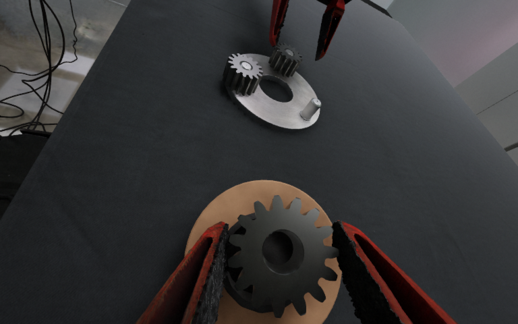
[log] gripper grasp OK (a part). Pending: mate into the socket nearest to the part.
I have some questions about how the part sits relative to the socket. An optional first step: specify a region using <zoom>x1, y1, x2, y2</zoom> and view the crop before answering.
<zoom>190, 130, 380, 320</zoom>
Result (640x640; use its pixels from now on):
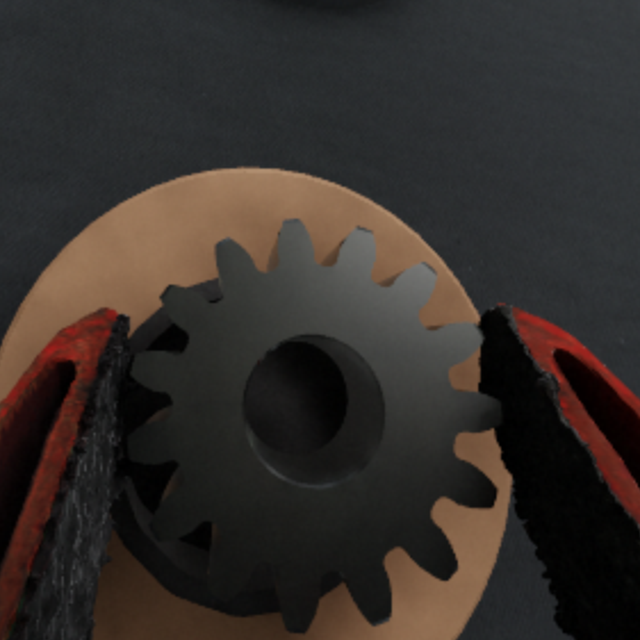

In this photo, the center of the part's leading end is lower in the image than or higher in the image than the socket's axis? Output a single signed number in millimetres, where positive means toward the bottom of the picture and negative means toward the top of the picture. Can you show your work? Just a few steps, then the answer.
Leading end at (294, 396), socket at (257, 433)
Gap along the axis ≈ 11.8 mm
Pushed straight in, it lands at (279, 387)
Its miss has a component of 46.4 px toward the top of the picture
Scale that way ≈ 6.83 px/mm
Offset = 46.4 / 6.83 = 6.8 mm
Final answer: -6.8

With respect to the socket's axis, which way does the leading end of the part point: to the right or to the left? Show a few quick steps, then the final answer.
Leading end at (294, 396)
20 mm back along its center line: (309, 405)
If it were straight, that would be at (329, 417)
The difference has a component of 19.6 px to the left
At about 8.37 px/mm, that's 19.6 / 8.37 = 2.3 mm
Its tail end leans asin(2.3 / 20) = 7° that way, so its leading end points to the right
Final answer: Right

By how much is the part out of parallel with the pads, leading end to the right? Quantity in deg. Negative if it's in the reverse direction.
-1

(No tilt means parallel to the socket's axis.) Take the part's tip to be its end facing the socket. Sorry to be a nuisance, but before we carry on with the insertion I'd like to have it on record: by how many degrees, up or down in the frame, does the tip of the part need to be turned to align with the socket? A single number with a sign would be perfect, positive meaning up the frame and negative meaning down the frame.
+4°

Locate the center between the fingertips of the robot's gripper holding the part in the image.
(301, 340)

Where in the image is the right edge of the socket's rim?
(390, 430)

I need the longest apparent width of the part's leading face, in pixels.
318

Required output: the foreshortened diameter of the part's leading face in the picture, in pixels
292

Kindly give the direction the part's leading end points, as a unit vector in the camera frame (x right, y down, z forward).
[0.00, 0.32, 0.95]

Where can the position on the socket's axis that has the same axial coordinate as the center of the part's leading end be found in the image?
(269, 448)

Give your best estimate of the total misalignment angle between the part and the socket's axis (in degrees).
8
